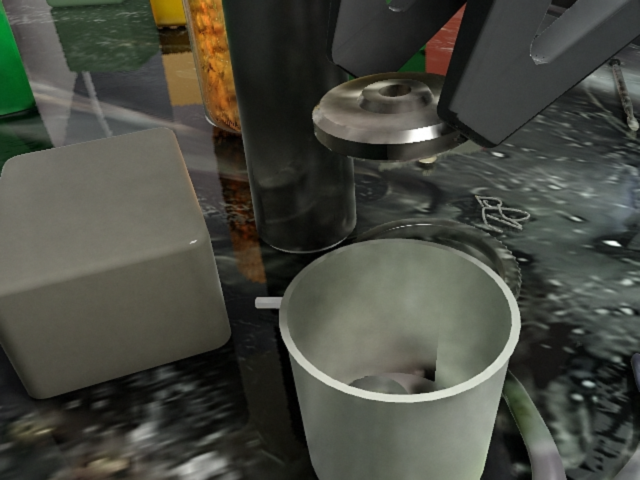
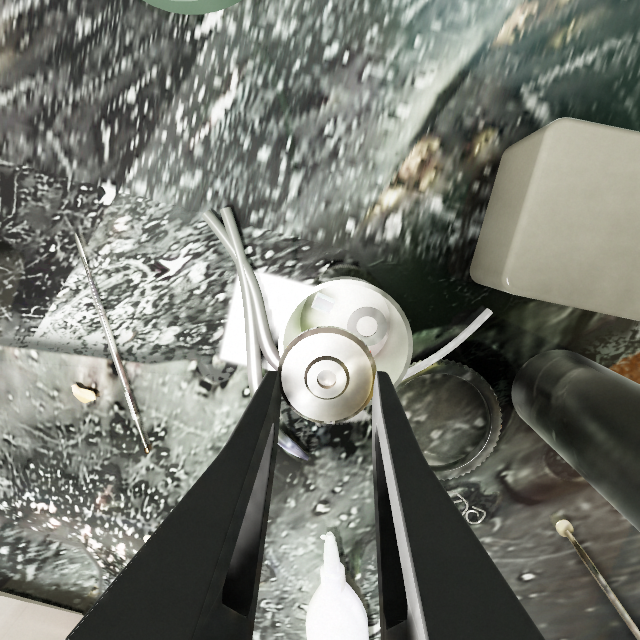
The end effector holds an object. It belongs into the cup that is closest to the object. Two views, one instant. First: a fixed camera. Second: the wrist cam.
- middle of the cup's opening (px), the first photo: (396, 306)
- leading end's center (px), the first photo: (395, 126)
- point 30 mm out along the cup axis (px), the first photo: (397, 205)
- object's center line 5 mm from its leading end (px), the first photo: (395, 101)
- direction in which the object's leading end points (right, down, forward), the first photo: [0.10, 0.81, 0.58]
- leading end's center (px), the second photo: (327, 372)
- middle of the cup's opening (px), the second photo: (345, 346)
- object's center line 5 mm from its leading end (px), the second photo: (326, 377)
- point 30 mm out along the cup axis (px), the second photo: (345, 366)
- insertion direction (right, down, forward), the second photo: [0.06, -0.19, 0.98]
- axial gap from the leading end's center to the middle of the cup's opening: 52.5 mm
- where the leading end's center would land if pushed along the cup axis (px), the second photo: (332, 335)
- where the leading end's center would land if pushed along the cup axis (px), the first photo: (394, 327)
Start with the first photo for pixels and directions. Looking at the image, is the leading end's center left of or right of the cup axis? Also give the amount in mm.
left, 0.3 mm
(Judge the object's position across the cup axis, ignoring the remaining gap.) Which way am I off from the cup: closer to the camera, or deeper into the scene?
Closer to the camera.
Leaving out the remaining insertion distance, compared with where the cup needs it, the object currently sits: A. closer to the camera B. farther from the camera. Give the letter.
A
